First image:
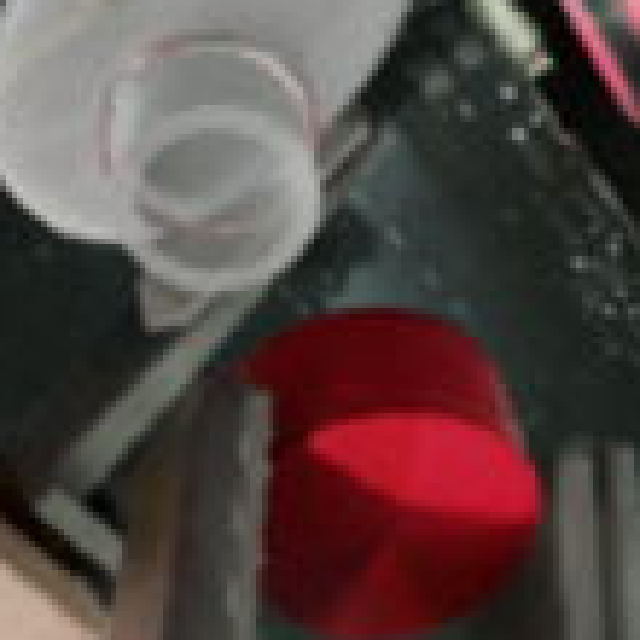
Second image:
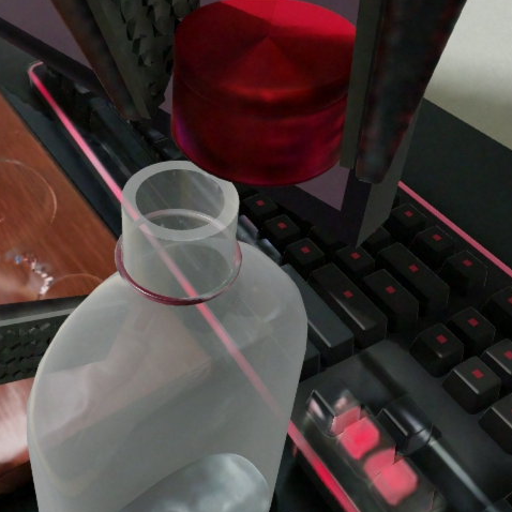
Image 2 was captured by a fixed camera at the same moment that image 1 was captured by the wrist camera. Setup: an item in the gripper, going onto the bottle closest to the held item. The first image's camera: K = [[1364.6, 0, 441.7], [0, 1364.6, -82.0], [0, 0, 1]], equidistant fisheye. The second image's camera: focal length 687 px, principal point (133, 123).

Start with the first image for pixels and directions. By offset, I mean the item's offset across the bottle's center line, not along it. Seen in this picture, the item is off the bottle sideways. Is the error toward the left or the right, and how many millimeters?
Toward the right, 11.2 mm
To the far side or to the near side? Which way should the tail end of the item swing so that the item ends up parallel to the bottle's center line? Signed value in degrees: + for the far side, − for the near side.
0
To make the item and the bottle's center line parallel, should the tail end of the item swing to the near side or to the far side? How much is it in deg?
0°
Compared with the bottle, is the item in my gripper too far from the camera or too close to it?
It's too far from the camera.
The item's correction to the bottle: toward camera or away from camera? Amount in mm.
Toward camera, 14.4 mm.
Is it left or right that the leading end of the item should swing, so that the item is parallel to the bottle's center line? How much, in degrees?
Left, 1°
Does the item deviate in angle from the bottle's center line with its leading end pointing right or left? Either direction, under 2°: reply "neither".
neither
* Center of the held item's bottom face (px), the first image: (362, 427)
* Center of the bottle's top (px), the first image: (215, 202)
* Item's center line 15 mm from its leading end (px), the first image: (385, 519)
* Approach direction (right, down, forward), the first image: [-0.20, -0.27, 0.94]
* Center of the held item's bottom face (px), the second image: (258, 127)
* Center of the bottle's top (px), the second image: (179, 198)
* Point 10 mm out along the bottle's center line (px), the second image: (181, 161)
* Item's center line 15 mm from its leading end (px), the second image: (266, 52)
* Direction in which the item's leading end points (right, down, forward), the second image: [0.02, 0.80, 0.60]
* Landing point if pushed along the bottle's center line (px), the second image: (244, 245)
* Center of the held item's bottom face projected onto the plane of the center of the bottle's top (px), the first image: (326, 287)
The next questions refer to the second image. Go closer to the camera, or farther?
Farther.
